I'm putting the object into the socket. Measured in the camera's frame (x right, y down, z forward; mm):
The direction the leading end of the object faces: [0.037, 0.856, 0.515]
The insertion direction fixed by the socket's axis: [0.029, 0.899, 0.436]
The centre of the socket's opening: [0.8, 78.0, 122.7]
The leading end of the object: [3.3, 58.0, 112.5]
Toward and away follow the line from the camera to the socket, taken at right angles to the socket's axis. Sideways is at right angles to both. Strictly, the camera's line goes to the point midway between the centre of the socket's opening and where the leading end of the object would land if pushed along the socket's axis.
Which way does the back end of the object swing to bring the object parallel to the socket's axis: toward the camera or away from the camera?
Away
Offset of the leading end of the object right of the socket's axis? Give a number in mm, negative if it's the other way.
3.1
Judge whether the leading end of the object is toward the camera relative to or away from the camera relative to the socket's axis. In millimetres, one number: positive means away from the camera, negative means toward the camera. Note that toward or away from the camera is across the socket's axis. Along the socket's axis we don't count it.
-0.5
